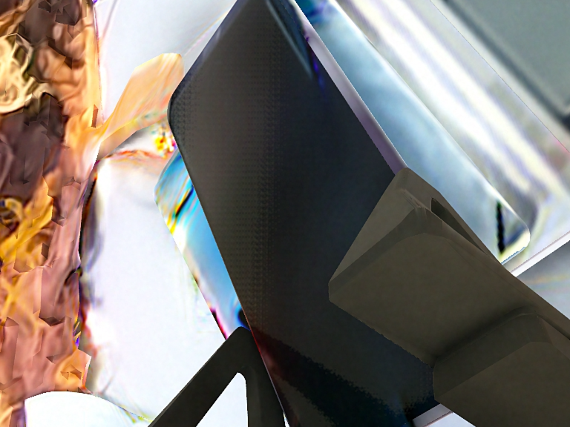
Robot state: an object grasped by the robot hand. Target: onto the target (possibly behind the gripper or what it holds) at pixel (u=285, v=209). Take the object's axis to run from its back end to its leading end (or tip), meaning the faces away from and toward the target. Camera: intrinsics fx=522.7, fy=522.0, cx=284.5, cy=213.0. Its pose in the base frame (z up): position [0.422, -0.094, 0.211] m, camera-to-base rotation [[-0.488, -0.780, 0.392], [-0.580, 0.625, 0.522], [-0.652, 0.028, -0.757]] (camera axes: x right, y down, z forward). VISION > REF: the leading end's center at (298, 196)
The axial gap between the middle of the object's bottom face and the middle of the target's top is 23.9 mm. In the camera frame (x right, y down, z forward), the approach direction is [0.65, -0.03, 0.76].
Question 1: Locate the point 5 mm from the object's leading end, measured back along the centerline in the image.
(288, 194)
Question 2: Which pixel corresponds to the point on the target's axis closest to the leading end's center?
(246, 210)
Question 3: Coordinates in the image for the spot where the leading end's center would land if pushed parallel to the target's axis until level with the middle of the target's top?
(335, 196)
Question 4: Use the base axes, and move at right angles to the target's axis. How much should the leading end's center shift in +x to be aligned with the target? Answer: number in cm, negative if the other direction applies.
1.27
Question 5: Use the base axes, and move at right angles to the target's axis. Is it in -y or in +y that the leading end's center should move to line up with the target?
+y
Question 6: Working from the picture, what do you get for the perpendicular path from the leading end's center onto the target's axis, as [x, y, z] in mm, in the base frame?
[12.7, 24.3, 0.0]
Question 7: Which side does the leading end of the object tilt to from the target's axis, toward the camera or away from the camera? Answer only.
Toward
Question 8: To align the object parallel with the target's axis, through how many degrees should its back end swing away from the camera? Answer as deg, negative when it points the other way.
-3
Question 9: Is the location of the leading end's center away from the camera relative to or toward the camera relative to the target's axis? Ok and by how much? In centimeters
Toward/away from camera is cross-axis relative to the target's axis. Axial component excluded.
Toward, 2.69 cm
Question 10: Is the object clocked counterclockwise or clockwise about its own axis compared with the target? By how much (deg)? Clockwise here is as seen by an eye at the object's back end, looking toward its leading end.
Clockwise, 1°
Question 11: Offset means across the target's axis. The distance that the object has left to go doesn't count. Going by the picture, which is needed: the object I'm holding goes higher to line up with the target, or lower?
lower
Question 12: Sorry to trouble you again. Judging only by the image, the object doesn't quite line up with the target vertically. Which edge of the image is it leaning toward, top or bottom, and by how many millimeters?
Top, 5.2 mm
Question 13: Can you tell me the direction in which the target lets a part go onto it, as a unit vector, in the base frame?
[0.00, 0.00, -1.00]
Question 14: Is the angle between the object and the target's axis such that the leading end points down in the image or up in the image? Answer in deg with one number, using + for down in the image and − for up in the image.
8
